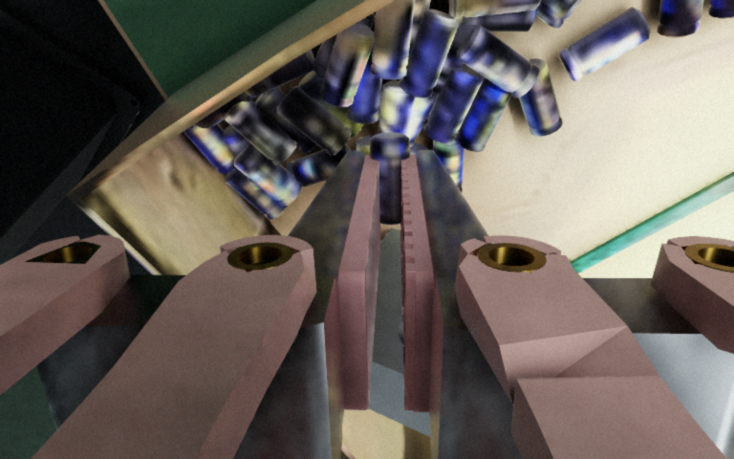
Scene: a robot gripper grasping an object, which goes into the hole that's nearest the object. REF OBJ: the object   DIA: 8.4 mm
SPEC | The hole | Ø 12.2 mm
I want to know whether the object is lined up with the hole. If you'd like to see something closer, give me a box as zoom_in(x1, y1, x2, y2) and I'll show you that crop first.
zoom_in(240, 80, 550, 390)
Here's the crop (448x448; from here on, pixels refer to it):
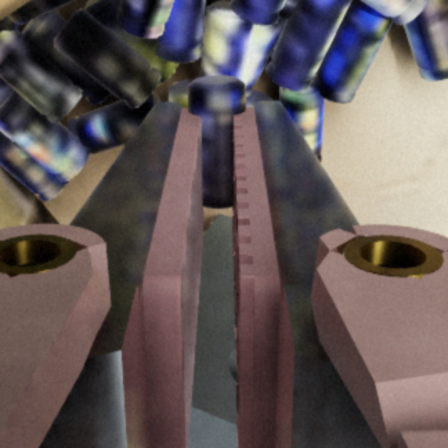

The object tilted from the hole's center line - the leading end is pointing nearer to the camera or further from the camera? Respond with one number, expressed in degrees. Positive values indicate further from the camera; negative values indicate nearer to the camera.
-16

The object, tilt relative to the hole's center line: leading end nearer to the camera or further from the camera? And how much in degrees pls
nearer, 16°

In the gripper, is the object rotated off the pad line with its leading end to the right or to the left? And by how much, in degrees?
right, 1°

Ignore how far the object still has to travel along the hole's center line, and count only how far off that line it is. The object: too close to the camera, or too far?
Too far

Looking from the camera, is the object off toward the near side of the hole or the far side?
Far side

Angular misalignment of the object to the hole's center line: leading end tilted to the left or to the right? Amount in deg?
right, 1°

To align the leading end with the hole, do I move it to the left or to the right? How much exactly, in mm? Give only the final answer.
right, 7 mm

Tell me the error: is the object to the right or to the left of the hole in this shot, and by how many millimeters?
To the left, 7 millimeters
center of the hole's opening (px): (262, 363)
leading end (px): (218, 200)
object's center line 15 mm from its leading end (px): (216, 103)
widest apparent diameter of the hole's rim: 71 px
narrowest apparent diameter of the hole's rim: 54 px
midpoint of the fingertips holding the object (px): (217, 173)
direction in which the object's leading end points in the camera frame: [0.04, 0.92, 0.38]
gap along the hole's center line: 32 mm
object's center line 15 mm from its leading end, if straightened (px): (217, 115)
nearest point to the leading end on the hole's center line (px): (268, 219)
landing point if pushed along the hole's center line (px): (221, 343)
